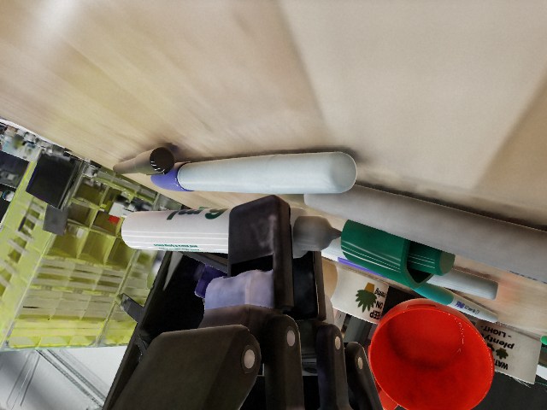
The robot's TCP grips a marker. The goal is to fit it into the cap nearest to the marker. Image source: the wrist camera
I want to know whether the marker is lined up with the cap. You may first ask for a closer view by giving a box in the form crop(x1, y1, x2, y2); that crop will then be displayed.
crop(290, 160, 400, 270)
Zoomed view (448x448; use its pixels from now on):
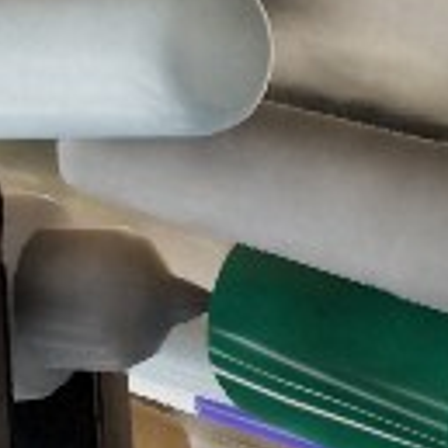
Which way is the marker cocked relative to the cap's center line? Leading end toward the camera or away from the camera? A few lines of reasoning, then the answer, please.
Leading end at (217, 301)
10 mm back along its center line: (103, 299)
If it were straight, that would be at (126, 281)
The difference has a component of 22.9 px toward the camera
At about 8.5 px/mm, that's 22.9 / 8.5 = 2.7 mm
Its tail end leans asin(2.7 / 10) = 16° that way, so its leading end points away from the camera
Answer: Away
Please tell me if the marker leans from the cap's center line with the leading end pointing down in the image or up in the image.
Up
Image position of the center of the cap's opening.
(275, 313)
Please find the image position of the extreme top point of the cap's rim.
(295, 222)
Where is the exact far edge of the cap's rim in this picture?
(332, 326)
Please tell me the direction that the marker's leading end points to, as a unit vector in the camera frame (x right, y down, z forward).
[0.82, -0.03, -0.57]
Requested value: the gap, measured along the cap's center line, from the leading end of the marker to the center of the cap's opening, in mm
6.0 mm
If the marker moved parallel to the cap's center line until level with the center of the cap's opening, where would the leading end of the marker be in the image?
(277, 315)
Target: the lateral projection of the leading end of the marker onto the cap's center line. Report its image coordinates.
(215, 300)
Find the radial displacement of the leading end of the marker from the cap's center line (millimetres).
0.2 mm
